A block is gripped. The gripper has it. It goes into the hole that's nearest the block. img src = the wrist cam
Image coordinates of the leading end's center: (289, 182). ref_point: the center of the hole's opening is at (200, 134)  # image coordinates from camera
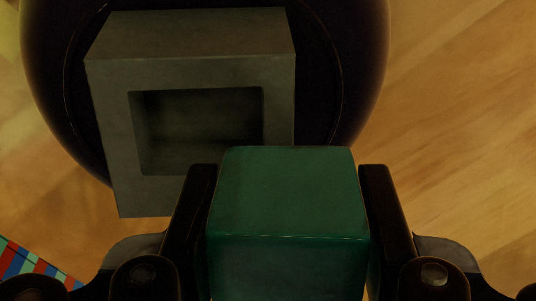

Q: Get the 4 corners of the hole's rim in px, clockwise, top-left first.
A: (125, 90), (264, 86), (265, 172), (142, 177)
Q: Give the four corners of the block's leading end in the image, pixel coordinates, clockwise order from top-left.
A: (225, 142), (354, 144), (347, 219), (230, 216)
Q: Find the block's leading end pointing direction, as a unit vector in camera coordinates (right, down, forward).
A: [0.05, -0.56, 0.83]
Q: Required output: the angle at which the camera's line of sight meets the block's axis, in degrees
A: 37.4°
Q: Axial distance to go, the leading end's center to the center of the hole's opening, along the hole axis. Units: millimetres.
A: 23 mm
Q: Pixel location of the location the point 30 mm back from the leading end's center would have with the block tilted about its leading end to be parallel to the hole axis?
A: (301, 266)
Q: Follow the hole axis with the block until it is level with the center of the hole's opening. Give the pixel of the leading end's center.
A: (282, 136)
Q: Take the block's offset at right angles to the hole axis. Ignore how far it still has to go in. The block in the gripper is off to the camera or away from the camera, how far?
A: Away from the camera, 1 mm.
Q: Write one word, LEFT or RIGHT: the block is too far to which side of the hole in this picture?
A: RIGHT
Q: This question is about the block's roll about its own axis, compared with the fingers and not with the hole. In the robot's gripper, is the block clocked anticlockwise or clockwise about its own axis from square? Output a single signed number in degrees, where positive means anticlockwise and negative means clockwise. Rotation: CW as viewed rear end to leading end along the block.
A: -0.8
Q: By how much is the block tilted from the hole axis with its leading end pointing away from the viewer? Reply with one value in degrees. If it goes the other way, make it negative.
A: 0.4
